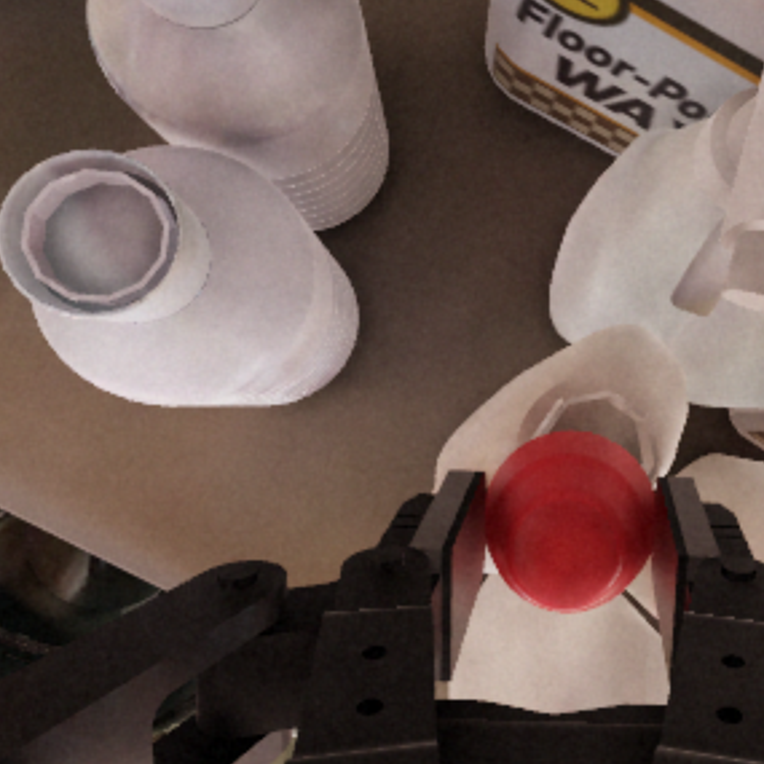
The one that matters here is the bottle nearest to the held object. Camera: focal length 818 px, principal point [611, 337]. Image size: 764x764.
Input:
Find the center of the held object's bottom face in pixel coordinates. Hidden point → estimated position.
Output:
[570, 517]

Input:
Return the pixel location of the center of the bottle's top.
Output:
[599, 452]

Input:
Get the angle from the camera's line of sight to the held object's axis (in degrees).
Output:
11°

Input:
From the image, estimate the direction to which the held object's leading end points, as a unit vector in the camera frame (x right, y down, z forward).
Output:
[-0.02, 0.02, 1.00]

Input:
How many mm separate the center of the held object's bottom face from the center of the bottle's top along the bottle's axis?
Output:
Unclear when looking along the axis: roughly 3 to 23 mm. A look from the side would settle it.

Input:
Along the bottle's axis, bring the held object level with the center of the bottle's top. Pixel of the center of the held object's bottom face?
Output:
[559, 507]

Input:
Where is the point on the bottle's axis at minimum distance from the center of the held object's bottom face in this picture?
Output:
[613, 457]

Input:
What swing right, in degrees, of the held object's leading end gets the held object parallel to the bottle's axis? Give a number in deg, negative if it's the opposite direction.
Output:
-10

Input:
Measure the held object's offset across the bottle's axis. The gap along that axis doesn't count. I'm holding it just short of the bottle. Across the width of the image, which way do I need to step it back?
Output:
To the right.

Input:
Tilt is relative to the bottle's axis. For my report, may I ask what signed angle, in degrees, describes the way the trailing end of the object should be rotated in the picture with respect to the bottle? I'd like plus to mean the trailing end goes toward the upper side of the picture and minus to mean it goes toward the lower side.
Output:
+3°

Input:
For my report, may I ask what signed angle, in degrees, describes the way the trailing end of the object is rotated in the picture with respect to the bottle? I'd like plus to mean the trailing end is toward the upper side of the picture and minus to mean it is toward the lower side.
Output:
-3°

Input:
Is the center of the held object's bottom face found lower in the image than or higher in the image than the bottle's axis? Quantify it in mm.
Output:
Lower, 11.9 mm

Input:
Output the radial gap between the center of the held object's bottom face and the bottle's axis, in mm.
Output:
14.8 mm
